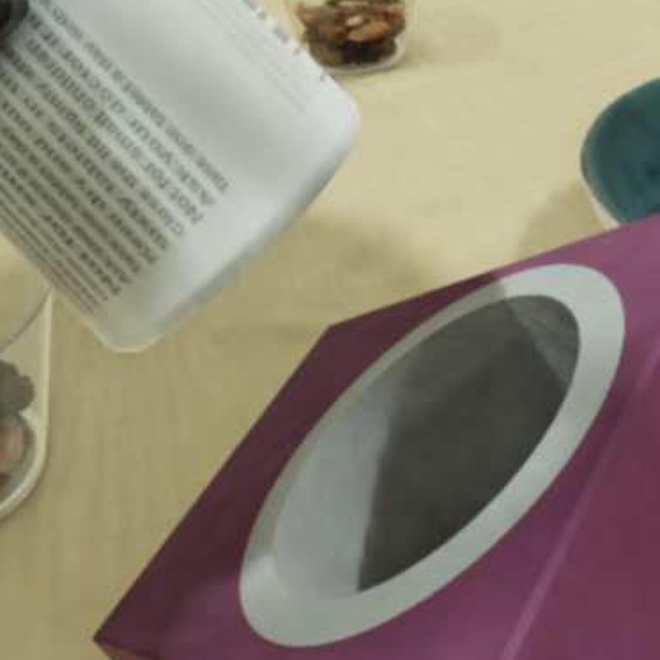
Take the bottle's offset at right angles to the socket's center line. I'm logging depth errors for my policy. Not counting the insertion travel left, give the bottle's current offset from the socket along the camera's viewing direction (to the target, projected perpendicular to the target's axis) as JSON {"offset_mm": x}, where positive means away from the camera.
{"offset_mm": 8.0}

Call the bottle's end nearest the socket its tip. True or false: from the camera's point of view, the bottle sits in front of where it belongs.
False
